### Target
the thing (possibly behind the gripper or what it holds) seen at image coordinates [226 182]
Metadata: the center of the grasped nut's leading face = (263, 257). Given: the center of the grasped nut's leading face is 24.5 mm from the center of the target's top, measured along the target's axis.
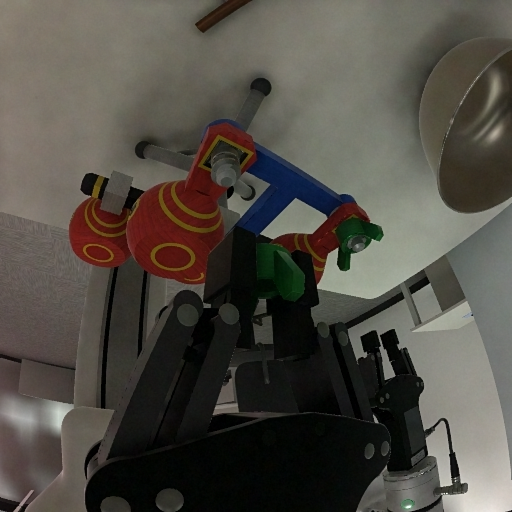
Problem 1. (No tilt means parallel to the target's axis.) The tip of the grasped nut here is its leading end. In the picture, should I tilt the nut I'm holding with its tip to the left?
Yes
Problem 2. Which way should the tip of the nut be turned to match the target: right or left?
Left
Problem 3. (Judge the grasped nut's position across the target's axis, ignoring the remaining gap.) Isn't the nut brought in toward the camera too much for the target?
No
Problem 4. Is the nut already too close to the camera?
No
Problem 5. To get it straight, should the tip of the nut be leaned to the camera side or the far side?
Lean it 4° to the far side.
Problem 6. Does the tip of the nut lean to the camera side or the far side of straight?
It leans to the camera side, by 4°.
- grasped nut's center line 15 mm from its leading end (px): (264, 301)
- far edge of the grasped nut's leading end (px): (264, 270)
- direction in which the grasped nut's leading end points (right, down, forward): [-0.01, -0.87, 0.50]
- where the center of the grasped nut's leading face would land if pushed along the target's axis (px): (254, 204)
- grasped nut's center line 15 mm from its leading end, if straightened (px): (270, 299)
